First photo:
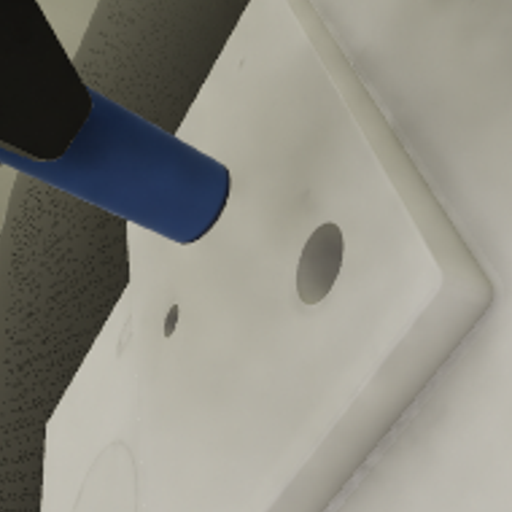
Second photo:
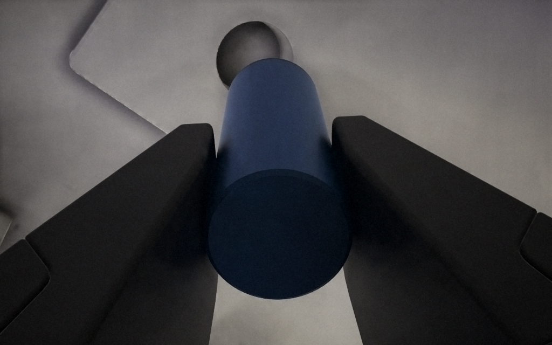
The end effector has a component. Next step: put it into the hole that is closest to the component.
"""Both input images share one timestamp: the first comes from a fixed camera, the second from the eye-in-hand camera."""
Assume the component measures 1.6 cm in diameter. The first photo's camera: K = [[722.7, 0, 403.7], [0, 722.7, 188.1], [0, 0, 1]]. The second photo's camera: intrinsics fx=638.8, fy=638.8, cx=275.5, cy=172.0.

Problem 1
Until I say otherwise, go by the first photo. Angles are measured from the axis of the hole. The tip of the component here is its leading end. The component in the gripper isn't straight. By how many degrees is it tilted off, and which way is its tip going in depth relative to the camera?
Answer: 10.3°, tip away from the camera
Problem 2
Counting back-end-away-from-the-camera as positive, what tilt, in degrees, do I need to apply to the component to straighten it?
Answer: 10.3 degrees
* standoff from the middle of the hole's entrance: 27.2 mm
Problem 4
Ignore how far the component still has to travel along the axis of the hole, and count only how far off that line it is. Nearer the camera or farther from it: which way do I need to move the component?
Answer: Farther from it.
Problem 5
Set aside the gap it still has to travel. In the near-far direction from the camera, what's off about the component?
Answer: It's too near the camera.
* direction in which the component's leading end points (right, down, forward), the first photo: [0.61, 0.42, 0.67]
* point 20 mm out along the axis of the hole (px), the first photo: (227, 235)
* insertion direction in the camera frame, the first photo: [0.77, 0.31, 0.56]
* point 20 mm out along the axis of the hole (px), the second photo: (275, 74)
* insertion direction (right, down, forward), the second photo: [-0.21, -0.28, 0.94]
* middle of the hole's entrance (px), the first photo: (318, 262)
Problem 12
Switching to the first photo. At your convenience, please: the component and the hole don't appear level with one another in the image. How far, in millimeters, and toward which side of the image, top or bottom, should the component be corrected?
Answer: Toward the bottom, 4.1 mm
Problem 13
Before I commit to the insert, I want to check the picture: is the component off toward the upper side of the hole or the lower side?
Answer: It's off toward the upper side in the picture.
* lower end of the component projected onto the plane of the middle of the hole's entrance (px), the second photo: (246, 79)
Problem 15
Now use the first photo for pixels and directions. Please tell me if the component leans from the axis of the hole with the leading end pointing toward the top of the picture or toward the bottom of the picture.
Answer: down
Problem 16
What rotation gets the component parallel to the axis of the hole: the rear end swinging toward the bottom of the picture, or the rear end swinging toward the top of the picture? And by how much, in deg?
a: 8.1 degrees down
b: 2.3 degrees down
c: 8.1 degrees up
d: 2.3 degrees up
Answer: a
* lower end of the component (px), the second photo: (272, 102)
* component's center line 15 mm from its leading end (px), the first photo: (129, 166)
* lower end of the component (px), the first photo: (202, 203)
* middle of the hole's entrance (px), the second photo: (255, 61)
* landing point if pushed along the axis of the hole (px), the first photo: (328, 244)
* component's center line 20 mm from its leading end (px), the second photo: (274, 143)
